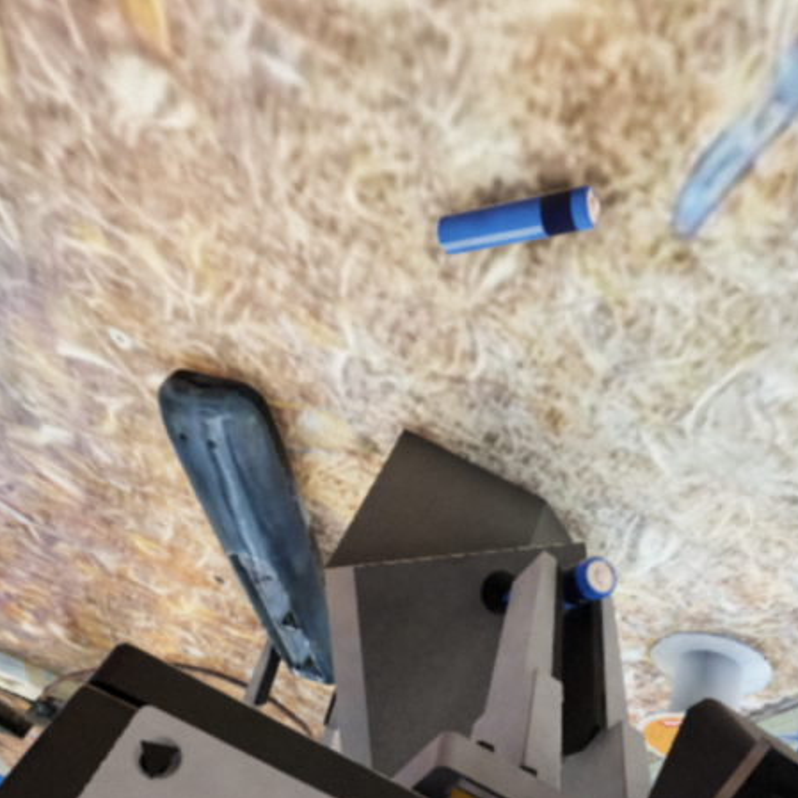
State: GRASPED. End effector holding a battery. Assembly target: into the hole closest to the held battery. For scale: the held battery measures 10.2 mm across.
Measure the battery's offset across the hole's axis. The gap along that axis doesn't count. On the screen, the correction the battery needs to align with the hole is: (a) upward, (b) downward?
(a) upward
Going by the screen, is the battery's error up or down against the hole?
The error is down on the screen.
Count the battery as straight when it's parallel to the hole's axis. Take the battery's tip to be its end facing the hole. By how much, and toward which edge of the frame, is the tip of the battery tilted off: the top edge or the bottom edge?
12° toward the bottom edge
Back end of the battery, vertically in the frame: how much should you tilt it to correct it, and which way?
12°, down
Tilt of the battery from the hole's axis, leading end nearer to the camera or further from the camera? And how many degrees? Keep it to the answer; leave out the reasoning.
2° nearer
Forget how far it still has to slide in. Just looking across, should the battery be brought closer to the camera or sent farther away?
closer
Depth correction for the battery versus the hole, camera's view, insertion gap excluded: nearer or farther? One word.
nearer
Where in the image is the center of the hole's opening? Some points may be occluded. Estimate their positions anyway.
(501, 592)
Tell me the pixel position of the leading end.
(516, 606)
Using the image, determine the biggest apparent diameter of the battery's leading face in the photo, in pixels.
35
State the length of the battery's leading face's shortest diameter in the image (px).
30
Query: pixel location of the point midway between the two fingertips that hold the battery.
(562, 592)
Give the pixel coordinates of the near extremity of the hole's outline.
(481, 591)
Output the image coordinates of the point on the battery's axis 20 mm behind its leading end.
(553, 593)
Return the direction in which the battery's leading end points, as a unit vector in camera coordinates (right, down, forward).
[-0.48, 0.29, 0.83]
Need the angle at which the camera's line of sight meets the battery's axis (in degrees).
31
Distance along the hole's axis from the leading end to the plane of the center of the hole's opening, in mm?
4.1 mm
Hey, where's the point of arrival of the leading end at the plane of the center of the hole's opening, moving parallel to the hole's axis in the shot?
(510, 606)
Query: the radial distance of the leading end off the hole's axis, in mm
4.9
